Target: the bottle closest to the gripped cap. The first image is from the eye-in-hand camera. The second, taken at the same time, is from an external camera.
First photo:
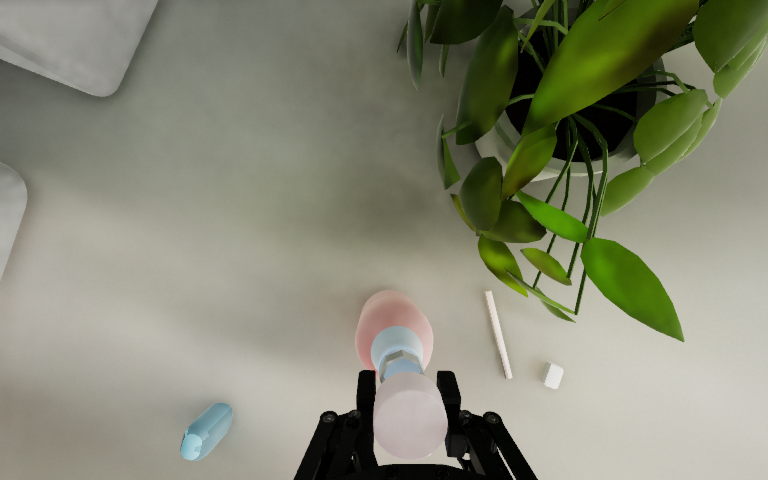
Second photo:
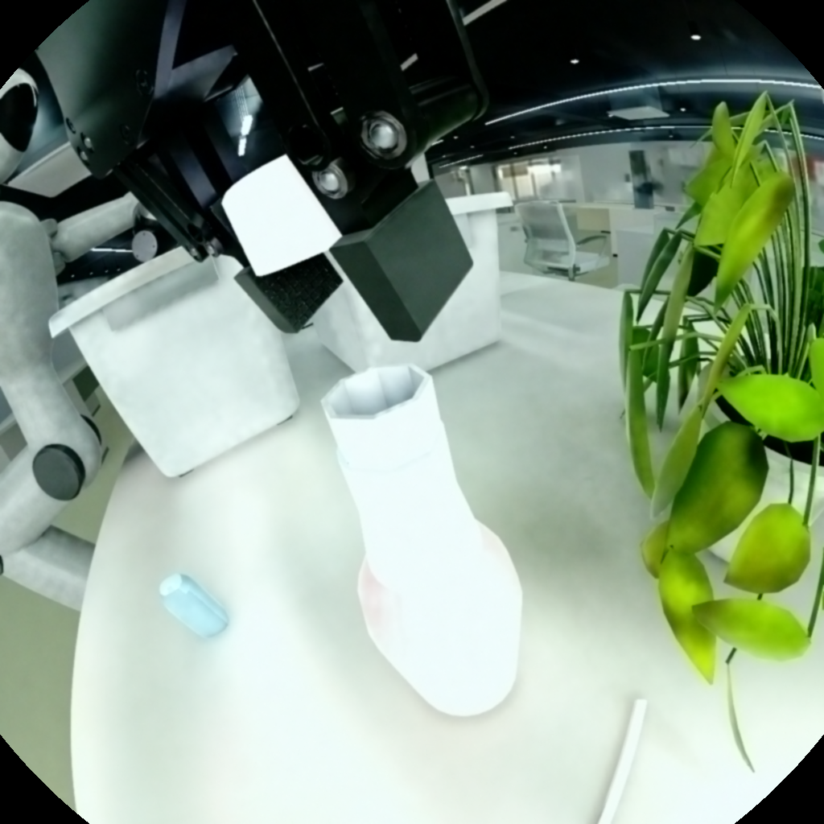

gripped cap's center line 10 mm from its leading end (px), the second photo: x=310, y=191
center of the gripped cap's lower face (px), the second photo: x=330, y=239
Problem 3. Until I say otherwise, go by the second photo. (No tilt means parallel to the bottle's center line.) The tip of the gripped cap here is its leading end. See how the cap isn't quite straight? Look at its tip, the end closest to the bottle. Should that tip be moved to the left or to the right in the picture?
Left
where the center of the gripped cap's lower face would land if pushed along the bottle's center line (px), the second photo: x=372, y=389
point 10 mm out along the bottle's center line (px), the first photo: x=404, y=385
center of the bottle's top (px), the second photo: x=374, y=388
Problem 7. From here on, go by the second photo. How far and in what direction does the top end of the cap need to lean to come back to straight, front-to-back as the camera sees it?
4° away from the camera
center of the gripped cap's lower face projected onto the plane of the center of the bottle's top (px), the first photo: x=402, y=380
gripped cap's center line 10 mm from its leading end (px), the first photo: x=409, y=417
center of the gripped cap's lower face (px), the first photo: x=407, y=404
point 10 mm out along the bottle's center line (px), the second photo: x=362, y=345
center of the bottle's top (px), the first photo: x=402, y=379
